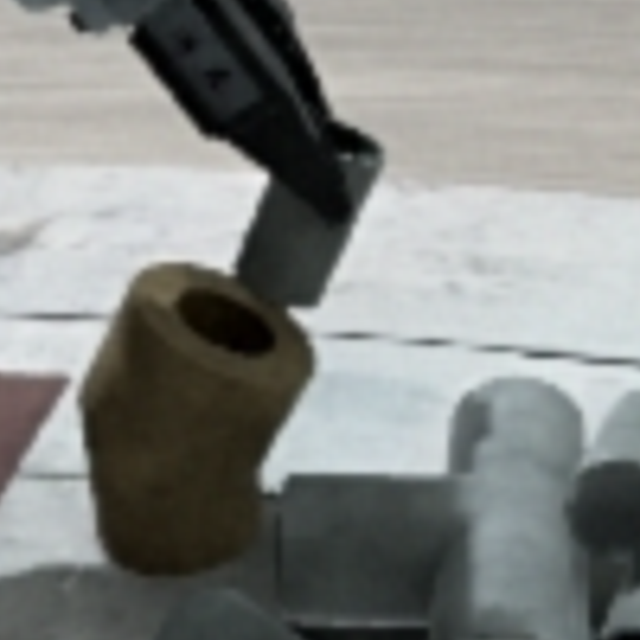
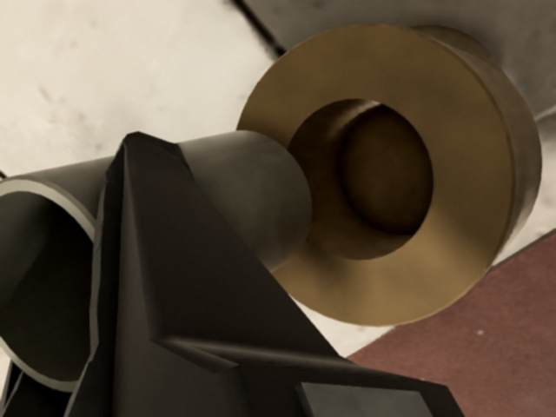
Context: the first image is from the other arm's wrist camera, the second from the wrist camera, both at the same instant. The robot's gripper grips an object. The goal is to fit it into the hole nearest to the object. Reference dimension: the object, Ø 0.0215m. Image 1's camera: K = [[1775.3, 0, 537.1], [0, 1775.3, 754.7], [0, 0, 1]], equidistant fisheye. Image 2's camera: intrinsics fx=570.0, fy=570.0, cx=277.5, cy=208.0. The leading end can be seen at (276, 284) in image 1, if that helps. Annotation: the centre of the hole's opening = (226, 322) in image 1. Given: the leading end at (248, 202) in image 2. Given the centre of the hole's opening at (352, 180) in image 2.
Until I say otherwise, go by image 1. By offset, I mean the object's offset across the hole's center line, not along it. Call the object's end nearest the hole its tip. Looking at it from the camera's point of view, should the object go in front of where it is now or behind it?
front

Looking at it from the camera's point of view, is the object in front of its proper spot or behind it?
behind

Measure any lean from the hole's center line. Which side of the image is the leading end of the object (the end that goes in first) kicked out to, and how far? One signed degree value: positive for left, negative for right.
-5.4°

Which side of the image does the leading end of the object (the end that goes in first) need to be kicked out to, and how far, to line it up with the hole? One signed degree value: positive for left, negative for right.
5.4°

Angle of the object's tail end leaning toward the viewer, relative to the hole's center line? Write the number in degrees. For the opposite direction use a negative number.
-1.1

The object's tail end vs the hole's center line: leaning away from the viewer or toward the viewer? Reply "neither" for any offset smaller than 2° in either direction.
neither

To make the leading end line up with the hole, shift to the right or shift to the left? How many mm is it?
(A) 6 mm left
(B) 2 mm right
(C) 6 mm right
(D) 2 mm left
A

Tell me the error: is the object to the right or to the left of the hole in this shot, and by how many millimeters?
To the right, 6 millimeters

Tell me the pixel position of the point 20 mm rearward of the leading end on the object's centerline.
(309, 208)

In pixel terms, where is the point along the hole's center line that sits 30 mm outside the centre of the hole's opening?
(287, 211)

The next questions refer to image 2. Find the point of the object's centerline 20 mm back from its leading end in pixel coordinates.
(162, 237)

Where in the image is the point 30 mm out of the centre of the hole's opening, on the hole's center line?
(238, 208)

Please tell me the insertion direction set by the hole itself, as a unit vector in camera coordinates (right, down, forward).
[0.51, -0.14, 0.85]

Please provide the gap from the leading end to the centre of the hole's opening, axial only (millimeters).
8 mm

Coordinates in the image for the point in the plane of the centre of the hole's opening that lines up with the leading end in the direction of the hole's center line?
(273, 196)

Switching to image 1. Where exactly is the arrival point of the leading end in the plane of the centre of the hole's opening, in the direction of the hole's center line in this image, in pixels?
(261, 311)
